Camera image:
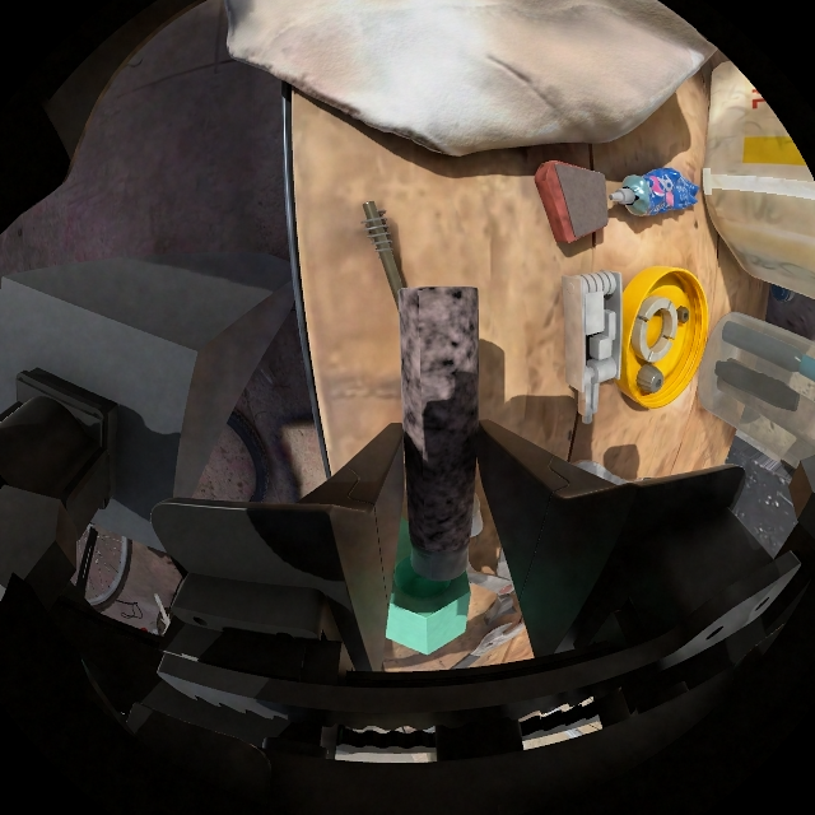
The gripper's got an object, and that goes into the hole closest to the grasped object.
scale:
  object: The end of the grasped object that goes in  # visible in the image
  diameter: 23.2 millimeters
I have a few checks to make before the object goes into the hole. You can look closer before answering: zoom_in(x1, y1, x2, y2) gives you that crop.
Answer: zoom_in(250, 360, 590, 700)
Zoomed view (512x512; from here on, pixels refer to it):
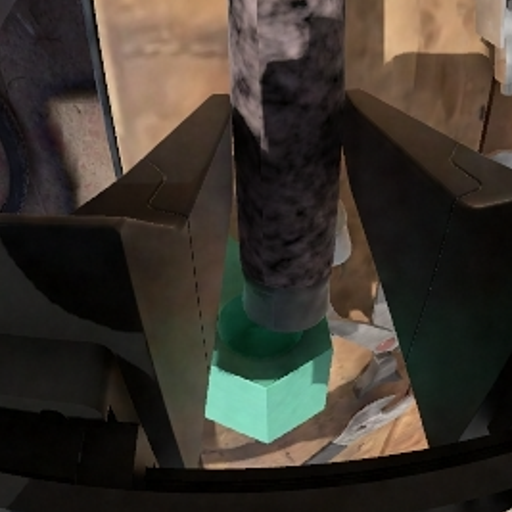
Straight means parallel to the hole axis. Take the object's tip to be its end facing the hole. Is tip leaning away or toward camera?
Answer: toward
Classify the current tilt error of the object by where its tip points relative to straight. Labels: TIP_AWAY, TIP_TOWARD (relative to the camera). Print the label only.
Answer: TIP_TOWARD
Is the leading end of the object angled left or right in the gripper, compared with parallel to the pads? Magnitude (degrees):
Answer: Right, 0.3°
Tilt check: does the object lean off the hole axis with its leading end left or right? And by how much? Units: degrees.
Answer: Left, 0.3°
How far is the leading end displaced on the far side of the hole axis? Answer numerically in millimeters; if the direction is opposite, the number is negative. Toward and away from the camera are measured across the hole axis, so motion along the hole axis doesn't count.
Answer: -0.1
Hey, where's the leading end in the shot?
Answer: (286, 304)
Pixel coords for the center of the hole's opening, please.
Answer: (260, 323)
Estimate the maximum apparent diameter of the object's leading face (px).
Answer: 86 px
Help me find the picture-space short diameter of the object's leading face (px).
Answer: 58 px
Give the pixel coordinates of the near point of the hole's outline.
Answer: (260, 359)
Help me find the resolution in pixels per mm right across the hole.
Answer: 3.7
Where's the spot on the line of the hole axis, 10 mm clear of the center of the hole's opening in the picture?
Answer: (259, 301)
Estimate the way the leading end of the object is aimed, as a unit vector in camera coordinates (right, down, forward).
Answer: [0.04, 0.95, 0.30]
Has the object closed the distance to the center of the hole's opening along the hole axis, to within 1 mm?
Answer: No
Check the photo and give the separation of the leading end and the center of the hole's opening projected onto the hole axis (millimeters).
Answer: 8.3 mm
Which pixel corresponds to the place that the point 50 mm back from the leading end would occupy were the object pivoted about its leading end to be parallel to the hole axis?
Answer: (287, 149)
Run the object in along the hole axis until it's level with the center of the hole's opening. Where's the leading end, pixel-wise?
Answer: (285, 323)
